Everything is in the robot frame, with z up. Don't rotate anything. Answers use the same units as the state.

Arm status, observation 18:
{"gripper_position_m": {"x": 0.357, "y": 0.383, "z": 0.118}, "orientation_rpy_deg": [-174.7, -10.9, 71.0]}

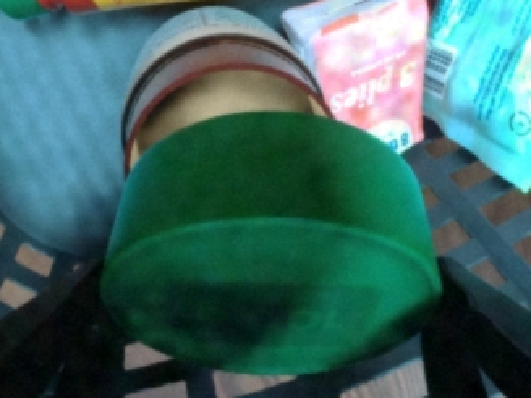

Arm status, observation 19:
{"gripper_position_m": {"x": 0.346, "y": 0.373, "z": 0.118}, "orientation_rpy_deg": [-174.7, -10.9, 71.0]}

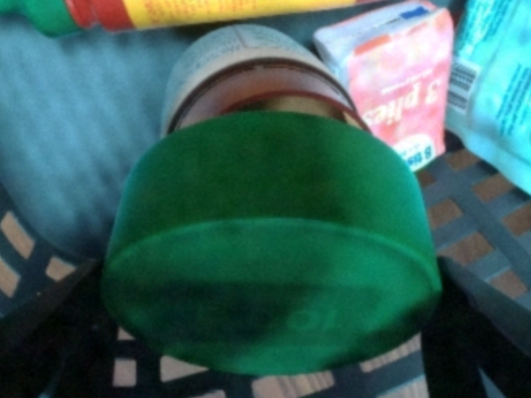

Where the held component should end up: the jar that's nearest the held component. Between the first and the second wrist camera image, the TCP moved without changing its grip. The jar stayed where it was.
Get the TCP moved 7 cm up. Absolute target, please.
{"x": 0.346, "y": 0.373, "z": 0.188}

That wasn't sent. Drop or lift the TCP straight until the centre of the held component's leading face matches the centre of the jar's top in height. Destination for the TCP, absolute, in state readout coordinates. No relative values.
{"x": 0.346, "y": 0.373, "z": 0.095}

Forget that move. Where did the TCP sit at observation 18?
{"x": 0.357, "y": 0.383, "z": 0.118}

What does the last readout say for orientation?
[-174.7, -10.9, 71.0]
